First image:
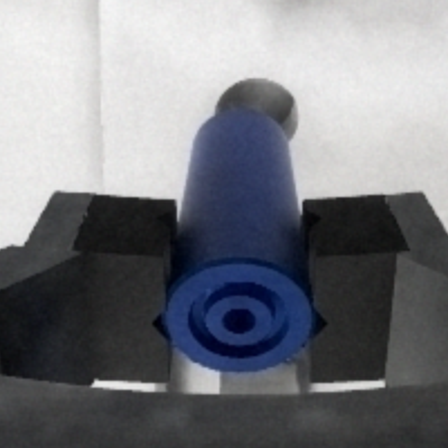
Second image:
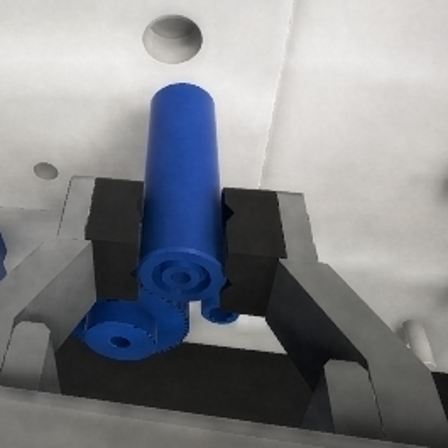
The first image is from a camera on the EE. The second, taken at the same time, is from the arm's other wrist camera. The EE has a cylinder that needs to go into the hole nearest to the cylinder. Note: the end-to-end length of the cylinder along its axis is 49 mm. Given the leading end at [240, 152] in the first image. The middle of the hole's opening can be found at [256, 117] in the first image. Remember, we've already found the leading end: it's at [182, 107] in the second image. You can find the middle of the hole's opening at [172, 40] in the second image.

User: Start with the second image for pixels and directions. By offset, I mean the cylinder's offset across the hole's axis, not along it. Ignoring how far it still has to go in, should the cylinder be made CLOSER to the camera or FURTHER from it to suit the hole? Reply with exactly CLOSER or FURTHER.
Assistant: CLOSER
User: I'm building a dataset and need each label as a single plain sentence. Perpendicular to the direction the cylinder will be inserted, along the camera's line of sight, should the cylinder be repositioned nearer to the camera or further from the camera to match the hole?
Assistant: It should be repositioned nearer to the camera.
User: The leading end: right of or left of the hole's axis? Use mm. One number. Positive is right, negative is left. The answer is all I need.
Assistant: 3.3
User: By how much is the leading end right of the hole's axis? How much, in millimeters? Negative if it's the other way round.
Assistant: 3.3
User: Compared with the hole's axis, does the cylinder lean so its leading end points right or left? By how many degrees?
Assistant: 0.3° left
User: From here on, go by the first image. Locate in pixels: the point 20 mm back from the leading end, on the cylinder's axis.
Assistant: [240, 204]
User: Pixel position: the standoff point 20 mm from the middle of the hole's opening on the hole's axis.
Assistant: [259, 152]
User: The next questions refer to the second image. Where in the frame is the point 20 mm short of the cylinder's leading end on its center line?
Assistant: [181, 163]
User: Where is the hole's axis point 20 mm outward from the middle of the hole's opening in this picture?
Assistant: [169, 83]
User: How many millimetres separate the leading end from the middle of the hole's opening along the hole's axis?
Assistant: 26.4 mm
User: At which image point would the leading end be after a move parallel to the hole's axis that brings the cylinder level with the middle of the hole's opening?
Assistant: [183, 48]
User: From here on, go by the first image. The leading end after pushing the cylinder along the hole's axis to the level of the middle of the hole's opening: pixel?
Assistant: [240, 105]
